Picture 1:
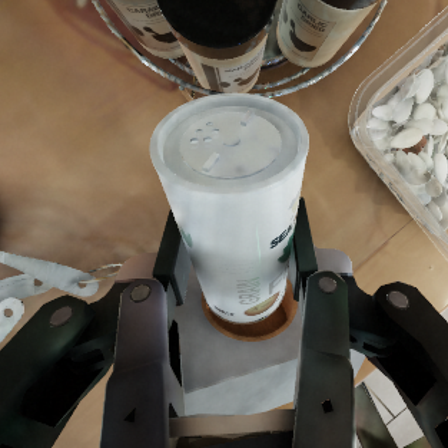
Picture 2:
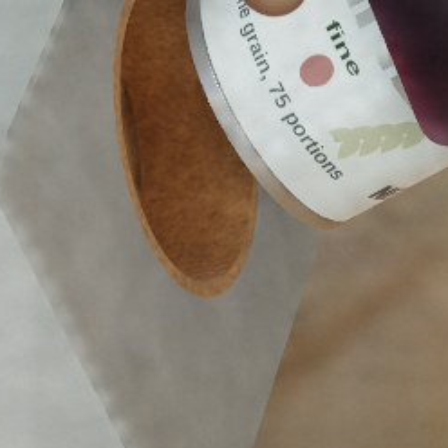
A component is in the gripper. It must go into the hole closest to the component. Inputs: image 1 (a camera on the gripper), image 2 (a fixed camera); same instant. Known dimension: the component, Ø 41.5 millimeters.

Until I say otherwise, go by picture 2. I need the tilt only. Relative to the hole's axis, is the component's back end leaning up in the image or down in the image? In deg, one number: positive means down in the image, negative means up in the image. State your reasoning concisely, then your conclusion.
Leading end at (267, 104)
10 mm back along its center line: (324, 72)
If it were straight, that would be at (331, 94)
The difference has a component of 22.9 px up in the image
At about 6.94 px/mm, that's 22.9 / 6.94 = 3.3 mm
Its back end leans asin(3.3 / 10) = 19° that way, so its leading end points down in the image
So: -19
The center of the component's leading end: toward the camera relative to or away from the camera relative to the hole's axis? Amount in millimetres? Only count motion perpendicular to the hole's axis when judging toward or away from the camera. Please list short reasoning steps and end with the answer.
Picture 2: leading end at (267, 104), hole at (189, 128)
Picture 1: leading end at (244, 280), hole at (250, 295)
Let g be the gap along the axis, d the offset away from picture 2's camera, and s the offset downward in picture 2
s ≈ -1.8 mm
In picture 2 it looks 11.8 mm out along the axis: 0.91 g + 0.4 d = 11.8
In picture 1 it looks -3.6 mm across the axis (right is positive): -0.98 d + 0.21 s = -3.6
Solving: g = 11.5 mm, d = 3.3 mm
So: Away, 3.3 mm
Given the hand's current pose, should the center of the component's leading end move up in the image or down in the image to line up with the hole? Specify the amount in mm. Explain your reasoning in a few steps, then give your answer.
Leading end at (267, 104), hole at (189, 128)
Gap along the axis ≈ 11.5 mm
Pushed straight in, it lands at (196, 115)
Its miss has a component of 12.1 px up in the image
Scale that way ≈ 6.83 px/mm
Offset = 12.1 / 6.83 = 1.8 mm
So: Down, 1.8 mm
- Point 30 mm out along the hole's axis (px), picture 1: (255, 252)
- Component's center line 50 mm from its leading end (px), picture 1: (239, 223)
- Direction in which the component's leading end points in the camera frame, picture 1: [-0.01, 0.66, 0.75]
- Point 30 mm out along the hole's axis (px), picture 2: (380, 99)
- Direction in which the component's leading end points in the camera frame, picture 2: [-0.79, 0.42, 0.45]
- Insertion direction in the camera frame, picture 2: [-0.89, 0.10, 0.45]
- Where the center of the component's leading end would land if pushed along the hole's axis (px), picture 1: (242, 296)
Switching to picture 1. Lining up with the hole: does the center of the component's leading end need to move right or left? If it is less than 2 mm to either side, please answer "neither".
Right
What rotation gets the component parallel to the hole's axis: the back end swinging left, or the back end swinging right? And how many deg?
Right, 5 degrees
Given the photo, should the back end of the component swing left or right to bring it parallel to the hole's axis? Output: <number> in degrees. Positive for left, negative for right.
-5
